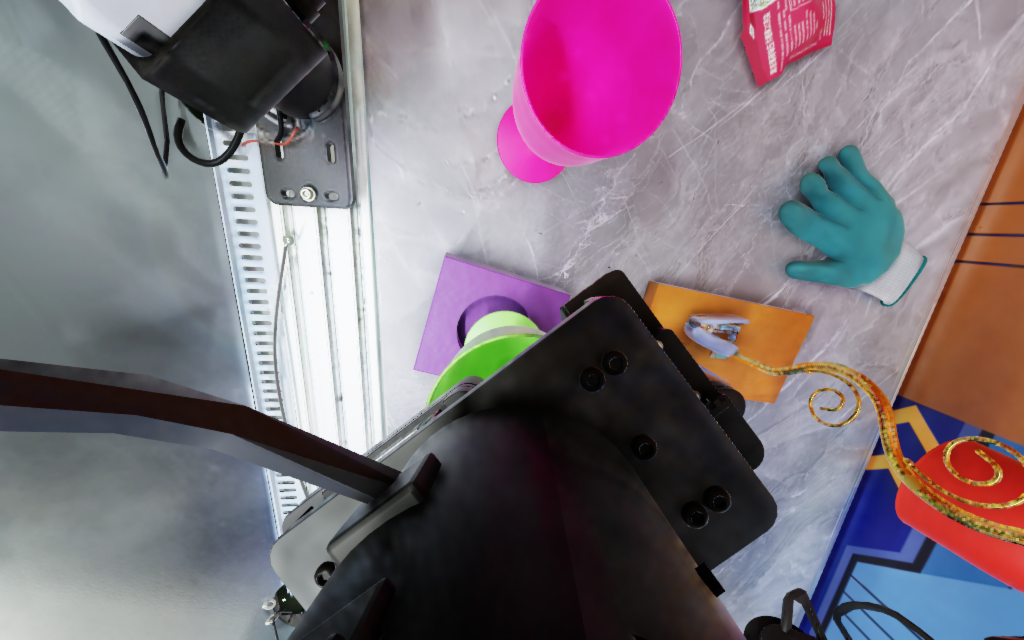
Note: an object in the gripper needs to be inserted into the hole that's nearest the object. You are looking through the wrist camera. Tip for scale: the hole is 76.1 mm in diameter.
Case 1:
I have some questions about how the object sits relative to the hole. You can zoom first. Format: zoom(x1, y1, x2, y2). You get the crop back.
zoom(430, 270, 580, 420)
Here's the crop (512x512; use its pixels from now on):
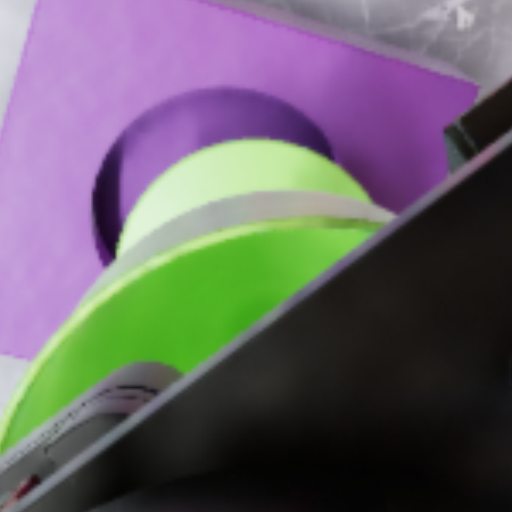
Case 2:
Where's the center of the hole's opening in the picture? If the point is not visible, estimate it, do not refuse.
[221, 213]
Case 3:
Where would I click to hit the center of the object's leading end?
[255, 277]
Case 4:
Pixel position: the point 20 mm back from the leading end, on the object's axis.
[258, 293]
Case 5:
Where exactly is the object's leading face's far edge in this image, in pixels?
[291, 407]
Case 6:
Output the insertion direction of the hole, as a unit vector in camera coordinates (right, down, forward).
[-0.14, -0.29, 0.95]
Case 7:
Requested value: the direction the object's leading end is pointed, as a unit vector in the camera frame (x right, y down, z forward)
[-0.06, -0.11, 0.99]
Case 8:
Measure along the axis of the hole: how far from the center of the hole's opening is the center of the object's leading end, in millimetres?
Can't tell exactly at this size: probably 20 to 54 mm. A closer look would settle it.
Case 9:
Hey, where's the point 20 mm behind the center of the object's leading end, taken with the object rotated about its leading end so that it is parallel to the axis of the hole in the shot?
[264, 307]
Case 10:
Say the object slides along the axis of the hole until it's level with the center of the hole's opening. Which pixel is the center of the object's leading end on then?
[242, 236]
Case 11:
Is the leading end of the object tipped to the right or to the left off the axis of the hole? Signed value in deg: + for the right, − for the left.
1
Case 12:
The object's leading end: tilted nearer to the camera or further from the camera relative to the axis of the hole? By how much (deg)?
11 degrees further
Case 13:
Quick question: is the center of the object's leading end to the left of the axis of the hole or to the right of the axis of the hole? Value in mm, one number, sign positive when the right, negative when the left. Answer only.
4.0
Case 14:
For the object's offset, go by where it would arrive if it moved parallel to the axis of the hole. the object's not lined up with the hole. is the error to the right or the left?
to the right
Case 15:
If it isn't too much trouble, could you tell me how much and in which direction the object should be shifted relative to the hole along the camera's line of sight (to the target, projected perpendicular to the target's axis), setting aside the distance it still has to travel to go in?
8.8 mm toward the camera
